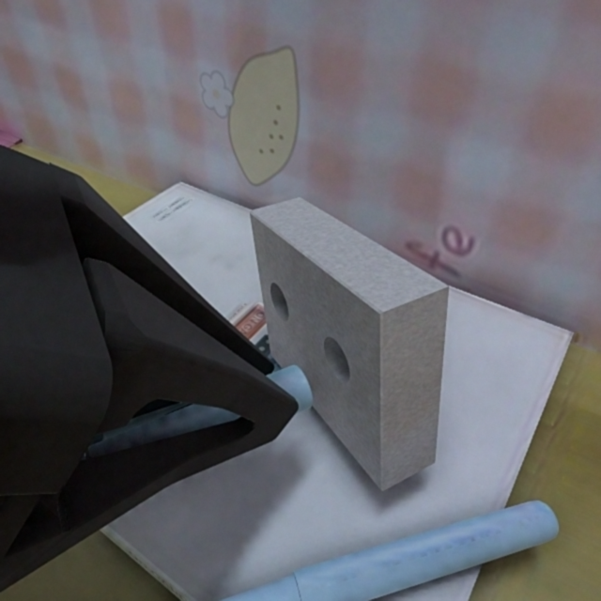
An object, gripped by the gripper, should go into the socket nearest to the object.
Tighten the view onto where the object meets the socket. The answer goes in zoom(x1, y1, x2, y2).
zoom(140, 260, 400, 520)
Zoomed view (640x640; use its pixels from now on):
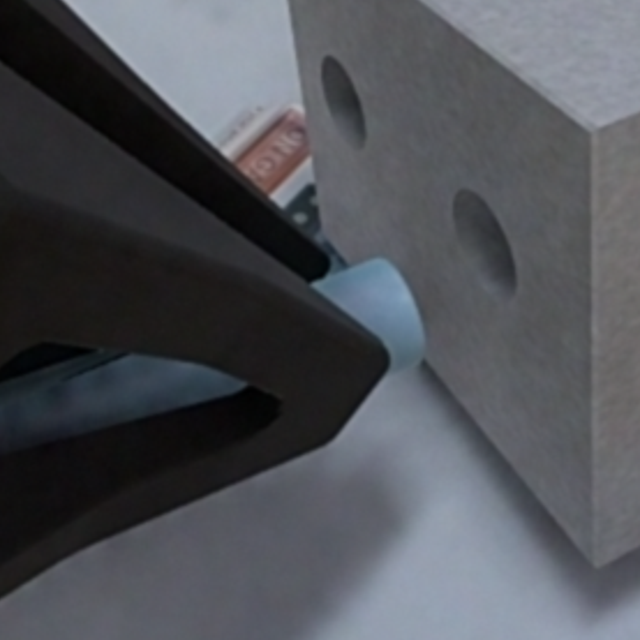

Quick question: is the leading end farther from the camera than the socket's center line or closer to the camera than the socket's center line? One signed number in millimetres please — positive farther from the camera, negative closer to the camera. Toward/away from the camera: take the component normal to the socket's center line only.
5.1

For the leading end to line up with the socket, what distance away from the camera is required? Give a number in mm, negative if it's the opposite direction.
-5.1

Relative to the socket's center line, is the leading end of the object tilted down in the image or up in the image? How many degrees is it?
Down, 1°
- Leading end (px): (400, 309)
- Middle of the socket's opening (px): (483, 245)
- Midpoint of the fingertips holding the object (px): (328, 342)
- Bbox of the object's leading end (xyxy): [375, 256, 427, 363]
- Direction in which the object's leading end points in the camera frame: [0.89, -0.31, 0.34]

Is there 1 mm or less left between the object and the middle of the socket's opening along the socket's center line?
No
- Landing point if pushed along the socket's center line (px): (479, 275)
